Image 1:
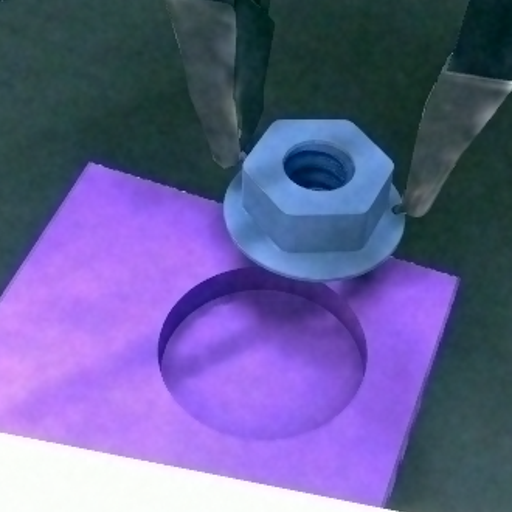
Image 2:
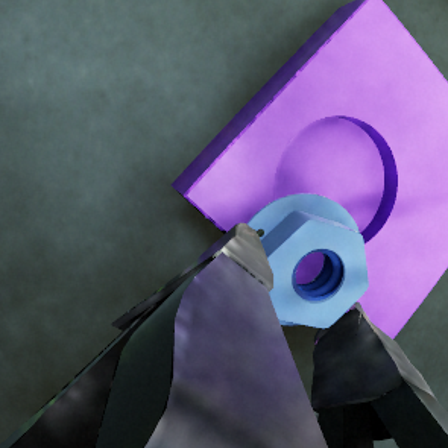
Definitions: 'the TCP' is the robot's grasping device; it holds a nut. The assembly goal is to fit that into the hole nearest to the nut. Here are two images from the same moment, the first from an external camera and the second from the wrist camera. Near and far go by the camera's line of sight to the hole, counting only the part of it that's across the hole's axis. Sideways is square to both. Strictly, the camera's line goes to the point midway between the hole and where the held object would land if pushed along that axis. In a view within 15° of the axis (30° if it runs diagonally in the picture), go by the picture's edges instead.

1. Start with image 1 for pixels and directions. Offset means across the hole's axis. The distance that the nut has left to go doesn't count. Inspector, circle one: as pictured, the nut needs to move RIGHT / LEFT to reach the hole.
Left
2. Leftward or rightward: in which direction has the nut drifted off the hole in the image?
Rightward
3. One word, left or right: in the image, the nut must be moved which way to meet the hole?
left
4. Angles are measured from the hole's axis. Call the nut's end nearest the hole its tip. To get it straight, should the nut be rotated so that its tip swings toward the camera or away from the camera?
Away from the camera
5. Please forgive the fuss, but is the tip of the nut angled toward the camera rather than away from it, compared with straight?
Yes
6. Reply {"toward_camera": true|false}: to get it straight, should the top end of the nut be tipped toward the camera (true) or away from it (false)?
{"toward_camera": true}
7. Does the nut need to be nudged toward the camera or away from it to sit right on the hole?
Toward it
